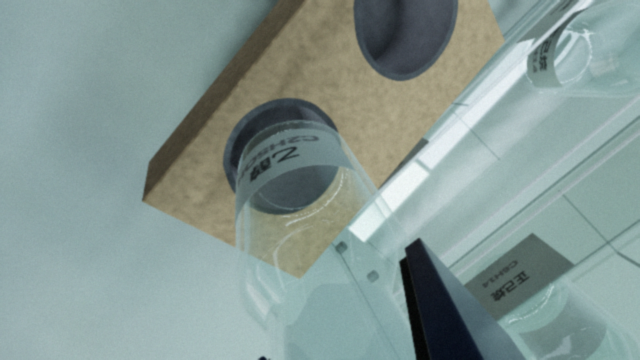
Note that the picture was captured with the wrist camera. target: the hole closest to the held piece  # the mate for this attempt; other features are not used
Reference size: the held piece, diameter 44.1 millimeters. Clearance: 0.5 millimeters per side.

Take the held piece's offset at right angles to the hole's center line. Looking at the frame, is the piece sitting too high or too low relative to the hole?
Too low

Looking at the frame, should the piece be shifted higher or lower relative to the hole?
Higher

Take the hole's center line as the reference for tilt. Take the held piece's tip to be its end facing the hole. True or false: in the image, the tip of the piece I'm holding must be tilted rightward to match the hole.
False

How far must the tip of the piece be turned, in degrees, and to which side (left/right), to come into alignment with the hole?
11 degrees, left

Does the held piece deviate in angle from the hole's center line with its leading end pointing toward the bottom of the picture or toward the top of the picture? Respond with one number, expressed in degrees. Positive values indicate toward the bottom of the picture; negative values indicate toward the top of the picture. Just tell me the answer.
-7

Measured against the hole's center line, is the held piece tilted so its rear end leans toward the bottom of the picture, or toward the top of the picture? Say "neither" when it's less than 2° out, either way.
Down

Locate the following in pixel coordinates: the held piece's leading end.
[296, 171]

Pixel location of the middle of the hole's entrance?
[287, 160]

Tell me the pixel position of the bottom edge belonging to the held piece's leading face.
[296, 216]

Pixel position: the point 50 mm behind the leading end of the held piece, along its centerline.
[325, 271]

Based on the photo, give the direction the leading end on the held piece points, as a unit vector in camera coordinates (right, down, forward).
[-0.21, -0.52, 0.83]

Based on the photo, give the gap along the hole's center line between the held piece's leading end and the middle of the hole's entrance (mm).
11 mm

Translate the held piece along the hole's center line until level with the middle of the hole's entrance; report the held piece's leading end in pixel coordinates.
[287, 162]
